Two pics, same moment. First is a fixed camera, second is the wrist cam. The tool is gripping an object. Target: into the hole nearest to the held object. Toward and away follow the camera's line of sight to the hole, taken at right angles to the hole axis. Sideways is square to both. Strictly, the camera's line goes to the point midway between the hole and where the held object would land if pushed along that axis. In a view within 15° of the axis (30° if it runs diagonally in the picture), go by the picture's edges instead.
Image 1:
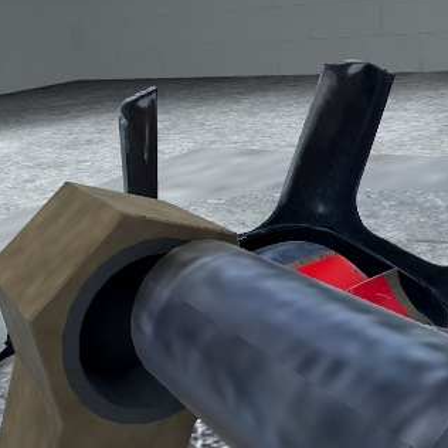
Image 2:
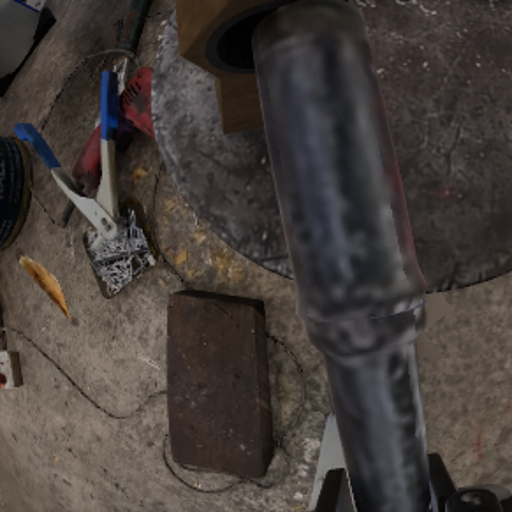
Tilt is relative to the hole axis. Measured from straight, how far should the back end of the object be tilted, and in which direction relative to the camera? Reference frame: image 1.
2°, away from the camera
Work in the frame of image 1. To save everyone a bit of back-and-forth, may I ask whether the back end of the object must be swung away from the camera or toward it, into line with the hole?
Away
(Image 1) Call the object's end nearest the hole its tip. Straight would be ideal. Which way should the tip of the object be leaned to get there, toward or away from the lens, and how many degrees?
Toward the lens, 2°
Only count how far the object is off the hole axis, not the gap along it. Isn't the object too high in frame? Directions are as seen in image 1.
Yes
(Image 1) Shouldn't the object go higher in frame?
No
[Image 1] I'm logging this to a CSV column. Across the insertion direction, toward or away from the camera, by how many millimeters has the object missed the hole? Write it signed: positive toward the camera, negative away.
-5
